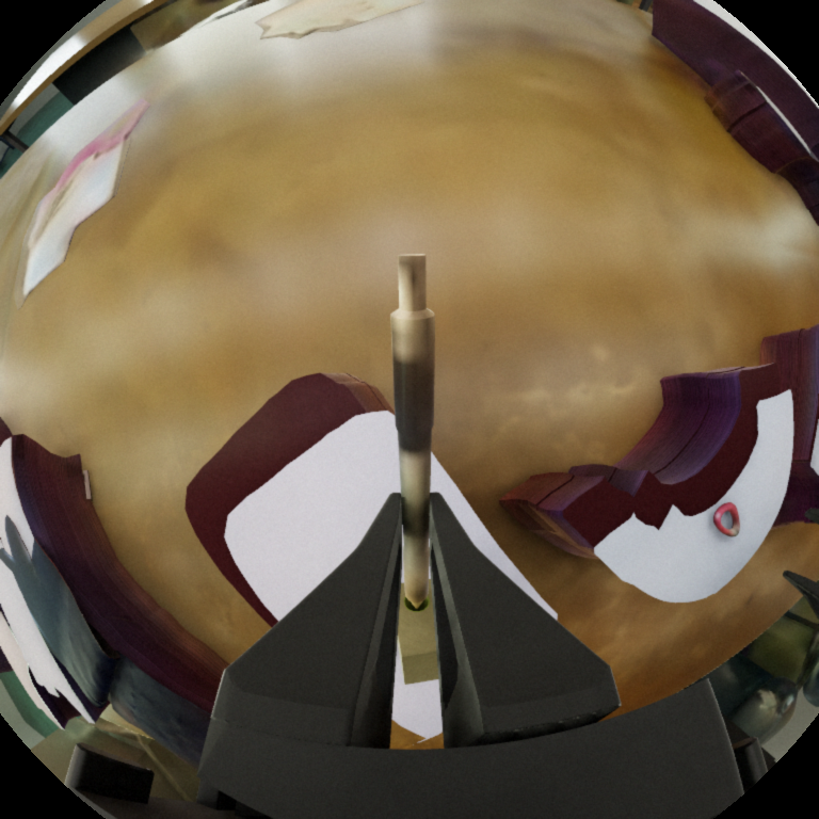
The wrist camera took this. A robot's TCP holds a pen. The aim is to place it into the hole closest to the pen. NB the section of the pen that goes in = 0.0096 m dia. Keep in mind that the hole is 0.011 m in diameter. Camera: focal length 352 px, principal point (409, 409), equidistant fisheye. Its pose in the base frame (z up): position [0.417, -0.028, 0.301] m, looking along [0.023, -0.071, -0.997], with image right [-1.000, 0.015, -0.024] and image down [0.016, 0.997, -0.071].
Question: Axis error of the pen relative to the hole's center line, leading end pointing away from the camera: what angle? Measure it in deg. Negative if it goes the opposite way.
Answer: 1

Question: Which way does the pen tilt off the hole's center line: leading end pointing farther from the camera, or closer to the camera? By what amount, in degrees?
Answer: farther, 1 degree
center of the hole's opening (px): (416, 601)
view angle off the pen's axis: 28 degrees
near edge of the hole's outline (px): (416, 611)
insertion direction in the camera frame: [0.02, 0.88, 0.48]

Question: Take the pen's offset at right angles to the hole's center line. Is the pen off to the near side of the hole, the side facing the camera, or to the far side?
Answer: near

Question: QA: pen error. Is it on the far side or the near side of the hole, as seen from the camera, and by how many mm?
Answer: Near side, 3.9 mm
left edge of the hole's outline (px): (404, 601)
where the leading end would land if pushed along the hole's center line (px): (416, 608)
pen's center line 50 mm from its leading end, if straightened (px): (415, 537)
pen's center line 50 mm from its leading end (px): (415, 539)

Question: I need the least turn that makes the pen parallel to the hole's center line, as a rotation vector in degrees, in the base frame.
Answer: [1, 0, 0]

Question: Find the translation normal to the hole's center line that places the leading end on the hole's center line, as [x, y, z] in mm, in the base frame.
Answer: [-0.1, -2.1, -3.3]

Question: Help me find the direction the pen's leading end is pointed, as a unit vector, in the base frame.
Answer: [0.01, 0.83, -0.55]
